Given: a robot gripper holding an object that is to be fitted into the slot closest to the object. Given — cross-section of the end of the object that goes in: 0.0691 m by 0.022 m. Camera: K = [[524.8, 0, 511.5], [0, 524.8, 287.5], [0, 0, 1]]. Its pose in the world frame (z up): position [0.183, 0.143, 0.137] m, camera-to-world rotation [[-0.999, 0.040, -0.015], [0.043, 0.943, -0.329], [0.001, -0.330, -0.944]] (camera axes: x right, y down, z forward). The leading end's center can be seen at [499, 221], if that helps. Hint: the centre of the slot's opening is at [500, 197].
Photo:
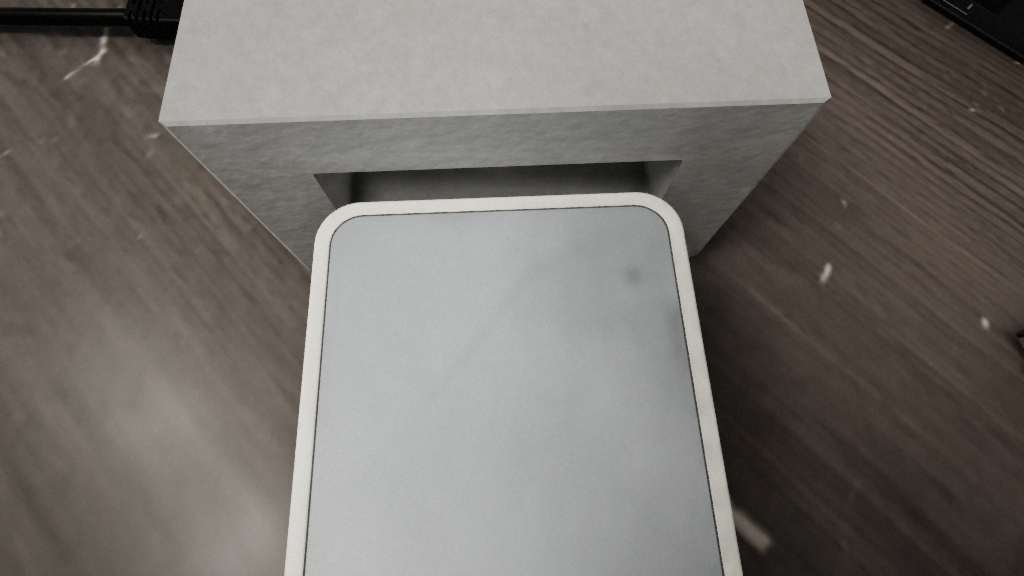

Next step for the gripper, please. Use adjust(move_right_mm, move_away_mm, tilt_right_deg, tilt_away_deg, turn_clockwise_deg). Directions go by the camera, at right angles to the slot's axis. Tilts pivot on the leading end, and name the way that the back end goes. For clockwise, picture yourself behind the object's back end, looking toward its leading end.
adjust(0.3, -0.3, 0, 1, 0)
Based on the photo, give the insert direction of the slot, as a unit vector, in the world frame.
[0.00, -1.00, 0.00]
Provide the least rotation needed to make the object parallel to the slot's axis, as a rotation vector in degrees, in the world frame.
[-1, 0, 0]
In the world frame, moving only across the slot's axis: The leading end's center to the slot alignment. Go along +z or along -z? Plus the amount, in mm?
0 mm
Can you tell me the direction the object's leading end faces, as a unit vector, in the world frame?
[0.00, -1.00, -0.01]
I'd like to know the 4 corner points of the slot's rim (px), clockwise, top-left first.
[312, 173], [683, 159], [652, 217], [349, 228]
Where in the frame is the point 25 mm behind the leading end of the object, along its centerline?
[504, 336]
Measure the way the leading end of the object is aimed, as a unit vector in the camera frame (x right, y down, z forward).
[-0.04, -0.94, 0.34]
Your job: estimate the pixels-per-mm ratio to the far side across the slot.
2.3
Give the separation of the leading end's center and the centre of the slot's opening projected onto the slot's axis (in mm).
5 mm
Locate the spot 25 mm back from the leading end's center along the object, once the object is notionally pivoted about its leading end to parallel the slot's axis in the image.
[504, 337]
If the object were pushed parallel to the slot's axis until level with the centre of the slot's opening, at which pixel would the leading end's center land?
[498, 198]
